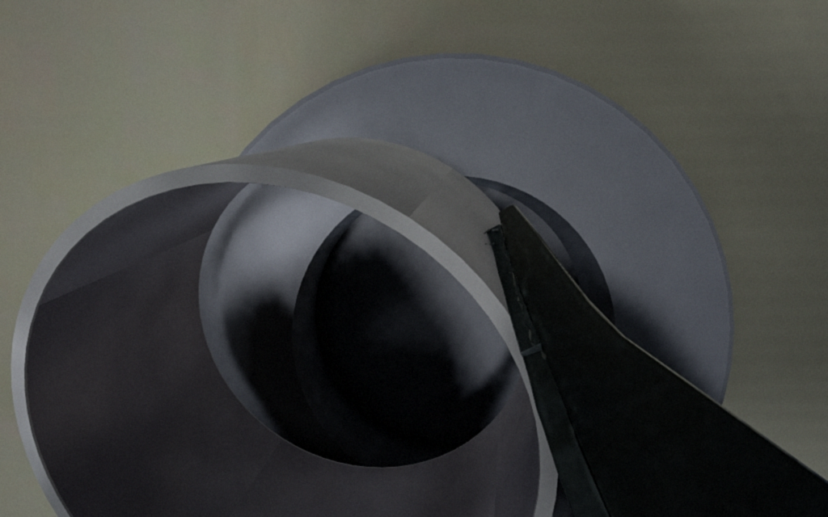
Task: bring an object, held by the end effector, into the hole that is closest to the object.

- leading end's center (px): (356, 321)
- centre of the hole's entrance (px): (452, 338)
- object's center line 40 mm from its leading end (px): (286, 420)
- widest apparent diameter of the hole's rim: 323 px
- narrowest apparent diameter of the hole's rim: 315 px
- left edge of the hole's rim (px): (292, 337)
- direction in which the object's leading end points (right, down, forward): [0.17, -0.28, 0.95]
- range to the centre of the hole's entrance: 14.0 cm
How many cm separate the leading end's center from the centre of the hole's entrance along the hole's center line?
Hard to tell from nearly end-on: roughly 1.2 to 2.7 cm. A side view would settle it.
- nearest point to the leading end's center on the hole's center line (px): (456, 354)
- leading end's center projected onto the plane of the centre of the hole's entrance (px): (364, 309)
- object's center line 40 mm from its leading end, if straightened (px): (323, 373)
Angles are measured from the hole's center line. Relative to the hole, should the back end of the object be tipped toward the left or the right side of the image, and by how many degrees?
Toward the right side, 9 degrees
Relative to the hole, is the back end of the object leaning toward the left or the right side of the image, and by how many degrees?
Toward the left side, 9 degrees
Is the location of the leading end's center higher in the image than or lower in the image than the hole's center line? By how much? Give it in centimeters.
higher, 0.7 cm
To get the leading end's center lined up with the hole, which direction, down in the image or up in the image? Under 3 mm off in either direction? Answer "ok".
down
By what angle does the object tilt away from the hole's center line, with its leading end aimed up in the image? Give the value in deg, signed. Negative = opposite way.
11
